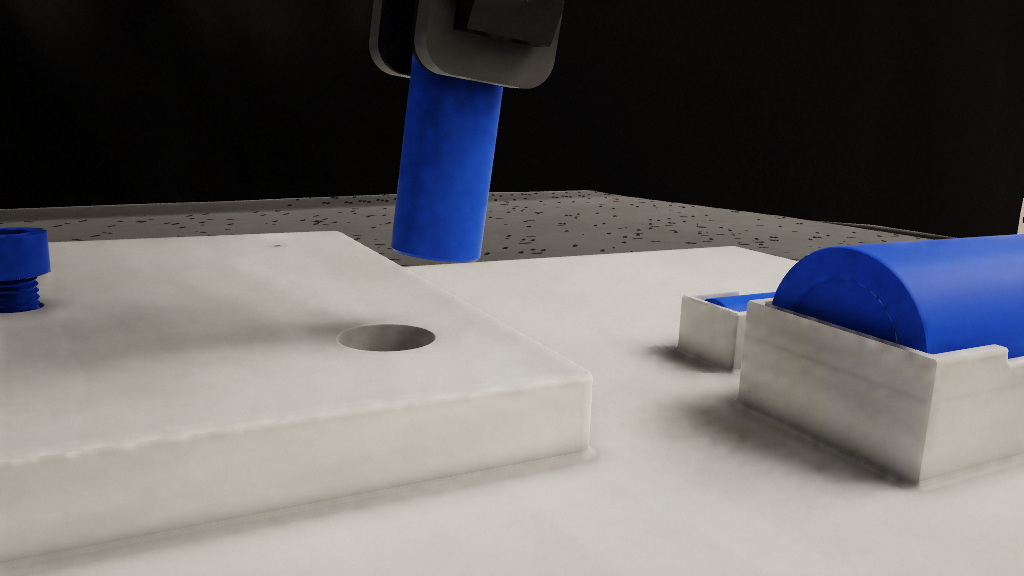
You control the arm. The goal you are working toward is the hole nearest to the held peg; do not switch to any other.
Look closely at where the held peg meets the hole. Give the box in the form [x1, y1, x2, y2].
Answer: [170, 20, 610, 460]
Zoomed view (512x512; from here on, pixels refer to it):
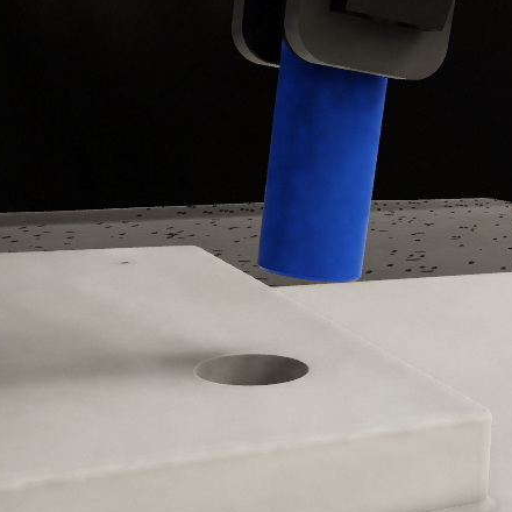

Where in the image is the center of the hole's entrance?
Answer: [252, 368]

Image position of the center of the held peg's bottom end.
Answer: [308, 272]

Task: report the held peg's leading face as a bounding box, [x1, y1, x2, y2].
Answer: [256, 263, 360, 282]

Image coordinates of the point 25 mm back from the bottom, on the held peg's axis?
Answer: [329, 104]

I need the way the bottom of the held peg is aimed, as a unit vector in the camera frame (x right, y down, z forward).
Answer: [-0.14, 0.98, 0.17]

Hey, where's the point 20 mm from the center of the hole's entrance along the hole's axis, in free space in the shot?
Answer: [251, 236]

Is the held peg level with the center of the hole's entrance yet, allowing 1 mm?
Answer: No

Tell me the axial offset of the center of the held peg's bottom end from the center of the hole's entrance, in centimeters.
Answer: 1.43 cm

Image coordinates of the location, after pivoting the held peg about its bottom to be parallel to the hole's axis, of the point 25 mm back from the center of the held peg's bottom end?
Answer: [310, 102]

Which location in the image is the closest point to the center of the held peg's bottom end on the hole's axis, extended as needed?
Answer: [251, 275]

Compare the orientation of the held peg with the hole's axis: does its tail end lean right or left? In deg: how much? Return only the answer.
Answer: Right, 6°

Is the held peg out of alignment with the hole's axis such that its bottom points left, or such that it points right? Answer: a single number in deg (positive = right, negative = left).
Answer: -6

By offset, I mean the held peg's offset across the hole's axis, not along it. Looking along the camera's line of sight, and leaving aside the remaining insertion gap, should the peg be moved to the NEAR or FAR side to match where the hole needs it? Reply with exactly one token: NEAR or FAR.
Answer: NEAR

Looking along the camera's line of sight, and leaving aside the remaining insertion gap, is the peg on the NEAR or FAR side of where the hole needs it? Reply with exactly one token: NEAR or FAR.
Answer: FAR

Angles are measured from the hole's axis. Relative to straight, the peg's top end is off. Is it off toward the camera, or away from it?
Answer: away

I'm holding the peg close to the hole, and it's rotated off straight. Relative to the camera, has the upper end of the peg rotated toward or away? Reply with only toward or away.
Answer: away
